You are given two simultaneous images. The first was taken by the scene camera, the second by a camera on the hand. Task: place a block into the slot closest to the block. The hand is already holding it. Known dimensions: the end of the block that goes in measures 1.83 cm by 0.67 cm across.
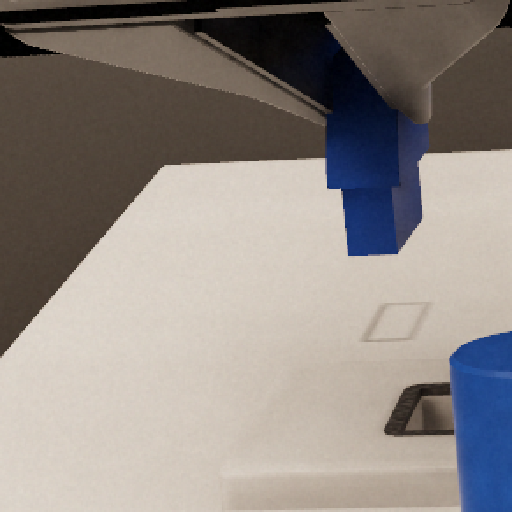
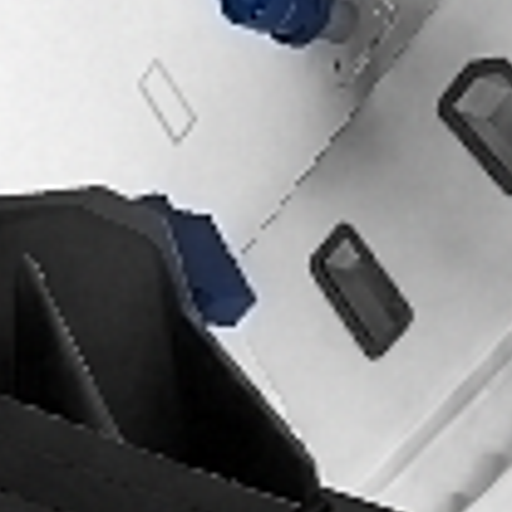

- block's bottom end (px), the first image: [386, 236]
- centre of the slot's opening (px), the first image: [437, 408]
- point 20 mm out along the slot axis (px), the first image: [426, 263]
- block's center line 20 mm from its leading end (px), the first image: [372, 91]
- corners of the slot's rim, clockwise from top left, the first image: [419, 387], [475, 386], [456, 429], [399, 430]
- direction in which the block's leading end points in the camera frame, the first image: [0.12, 0.96, 0.26]
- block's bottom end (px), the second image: [221, 270]
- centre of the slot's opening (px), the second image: [358, 289]
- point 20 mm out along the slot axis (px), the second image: [273, 277]
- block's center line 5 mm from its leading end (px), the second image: [197, 267]
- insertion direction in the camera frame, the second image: [0.73, 0.24, 0.63]
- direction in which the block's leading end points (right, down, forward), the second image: [0.73, 0.23, 0.64]
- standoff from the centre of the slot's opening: 21.9 mm
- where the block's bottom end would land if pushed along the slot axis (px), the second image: [314, 284]
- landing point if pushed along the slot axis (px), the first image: [398, 393]
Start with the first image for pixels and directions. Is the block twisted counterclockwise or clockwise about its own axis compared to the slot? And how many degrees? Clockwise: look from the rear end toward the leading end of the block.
clockwise, 2.8°
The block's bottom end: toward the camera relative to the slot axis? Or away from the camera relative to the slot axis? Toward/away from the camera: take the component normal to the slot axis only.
away
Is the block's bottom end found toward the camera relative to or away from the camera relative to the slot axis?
away
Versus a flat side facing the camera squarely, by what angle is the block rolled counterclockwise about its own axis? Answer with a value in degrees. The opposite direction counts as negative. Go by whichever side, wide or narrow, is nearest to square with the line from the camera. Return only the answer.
-12.5
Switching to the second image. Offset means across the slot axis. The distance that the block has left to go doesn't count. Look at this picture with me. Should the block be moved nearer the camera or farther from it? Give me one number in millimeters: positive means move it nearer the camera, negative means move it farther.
+9.8 mm
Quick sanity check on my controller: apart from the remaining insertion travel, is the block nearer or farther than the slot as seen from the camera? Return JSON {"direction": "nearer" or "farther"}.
{"direction": "farther"}
